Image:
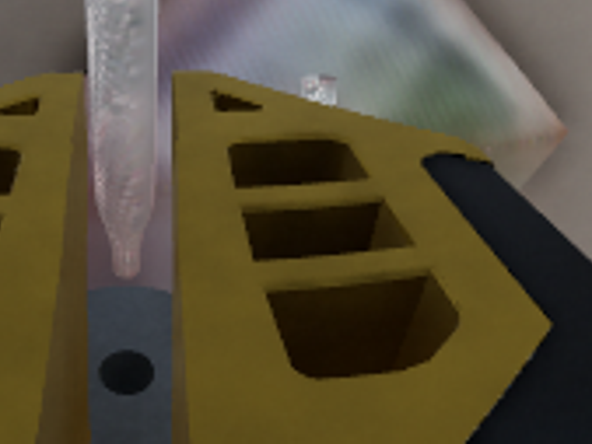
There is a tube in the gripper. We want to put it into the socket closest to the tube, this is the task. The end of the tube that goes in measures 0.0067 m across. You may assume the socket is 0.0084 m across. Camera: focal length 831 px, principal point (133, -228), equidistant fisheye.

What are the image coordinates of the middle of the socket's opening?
(126, 372)
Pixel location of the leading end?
(126, 267)
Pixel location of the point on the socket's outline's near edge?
(127, 395)
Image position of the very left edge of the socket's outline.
(98, 372)
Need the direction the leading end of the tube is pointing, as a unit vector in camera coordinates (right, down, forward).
[0.00, 0.94, 0.35]
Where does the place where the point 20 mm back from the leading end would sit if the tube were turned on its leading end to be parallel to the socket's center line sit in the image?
(124, 165)
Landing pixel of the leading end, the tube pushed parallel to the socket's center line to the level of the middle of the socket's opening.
(128, 383)
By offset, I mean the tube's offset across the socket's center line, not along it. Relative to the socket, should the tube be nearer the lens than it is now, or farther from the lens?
Farther
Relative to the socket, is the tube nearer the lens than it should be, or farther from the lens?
Nearer
